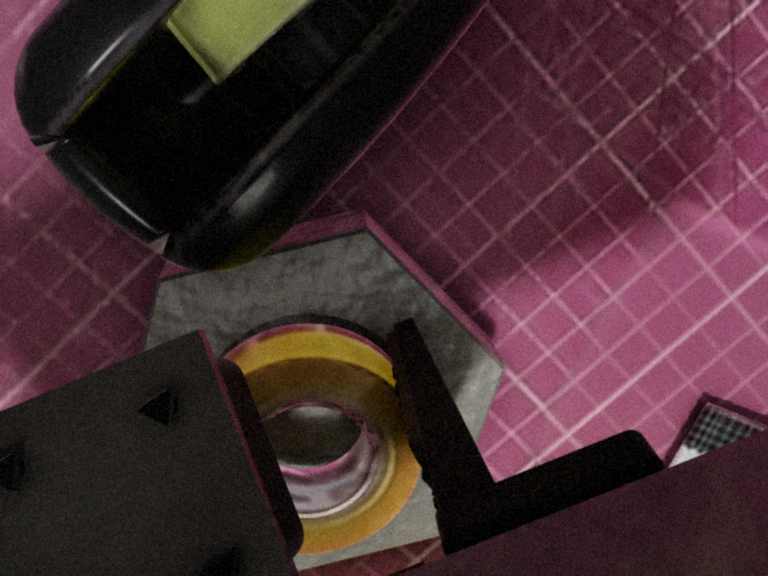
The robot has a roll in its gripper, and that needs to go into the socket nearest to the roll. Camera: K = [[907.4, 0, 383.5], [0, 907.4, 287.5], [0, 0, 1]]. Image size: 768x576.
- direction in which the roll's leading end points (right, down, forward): [-0.12, -0.39, 0.91]
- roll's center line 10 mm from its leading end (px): [307, 445]
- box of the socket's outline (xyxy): [199, 314, 418, 511]
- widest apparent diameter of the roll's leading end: 215 px
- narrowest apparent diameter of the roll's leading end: 183 px
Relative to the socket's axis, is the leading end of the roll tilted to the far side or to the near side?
near side
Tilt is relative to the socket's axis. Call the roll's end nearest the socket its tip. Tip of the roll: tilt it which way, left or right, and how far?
2° to the right
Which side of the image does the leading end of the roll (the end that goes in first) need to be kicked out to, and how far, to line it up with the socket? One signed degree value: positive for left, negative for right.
-2°
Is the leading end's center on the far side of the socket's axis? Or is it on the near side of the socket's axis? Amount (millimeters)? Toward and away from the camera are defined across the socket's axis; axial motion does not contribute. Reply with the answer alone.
2 mm to the near side
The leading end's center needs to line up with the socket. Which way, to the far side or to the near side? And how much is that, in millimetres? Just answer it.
2 mm to the far side
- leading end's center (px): [305, 419]
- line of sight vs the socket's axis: 27 degrees
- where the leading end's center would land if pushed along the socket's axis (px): [305, 407]
